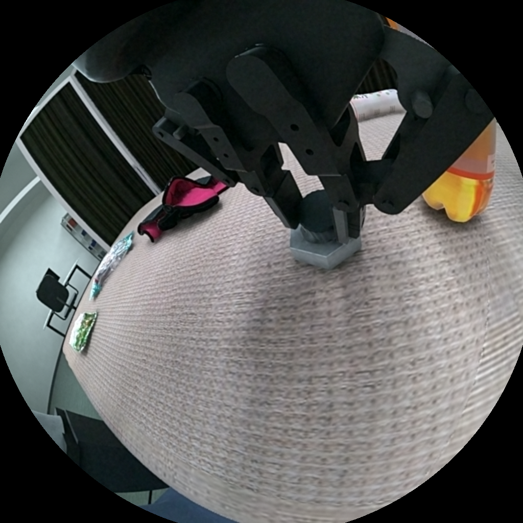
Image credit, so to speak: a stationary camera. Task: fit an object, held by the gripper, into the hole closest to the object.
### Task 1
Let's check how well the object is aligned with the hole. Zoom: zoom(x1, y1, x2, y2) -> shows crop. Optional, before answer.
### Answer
zoom(280, 160, 390, 270)
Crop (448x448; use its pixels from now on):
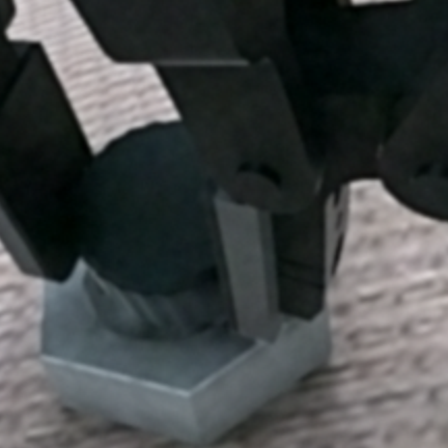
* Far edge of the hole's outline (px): (156,212)
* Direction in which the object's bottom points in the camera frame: [0.50, 0.21, 0.84]
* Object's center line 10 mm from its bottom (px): (167,214)
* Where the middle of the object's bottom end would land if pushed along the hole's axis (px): (191,273)
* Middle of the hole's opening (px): (172,268)
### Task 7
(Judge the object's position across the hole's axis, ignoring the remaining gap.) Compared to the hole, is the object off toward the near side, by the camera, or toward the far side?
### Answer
Toward the near side, 3 mm.
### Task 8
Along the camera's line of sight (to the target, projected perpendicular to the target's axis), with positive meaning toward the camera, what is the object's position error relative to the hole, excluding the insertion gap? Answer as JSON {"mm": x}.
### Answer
{"mm": 3}
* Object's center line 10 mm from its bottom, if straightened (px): (167,193)
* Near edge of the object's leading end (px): (209,322)
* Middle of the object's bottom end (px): (181,239)
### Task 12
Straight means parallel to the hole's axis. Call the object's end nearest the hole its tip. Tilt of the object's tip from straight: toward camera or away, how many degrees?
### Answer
Away, 24°
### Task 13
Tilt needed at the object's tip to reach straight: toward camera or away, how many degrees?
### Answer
Toward, 24°
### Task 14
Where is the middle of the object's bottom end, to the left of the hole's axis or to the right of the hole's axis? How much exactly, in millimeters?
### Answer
Right, 3 mm
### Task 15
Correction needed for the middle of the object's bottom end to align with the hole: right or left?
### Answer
Left
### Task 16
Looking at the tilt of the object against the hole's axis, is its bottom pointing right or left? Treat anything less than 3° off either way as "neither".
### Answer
Right
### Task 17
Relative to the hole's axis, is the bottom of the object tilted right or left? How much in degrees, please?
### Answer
Right, 5°
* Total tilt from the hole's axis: 24°
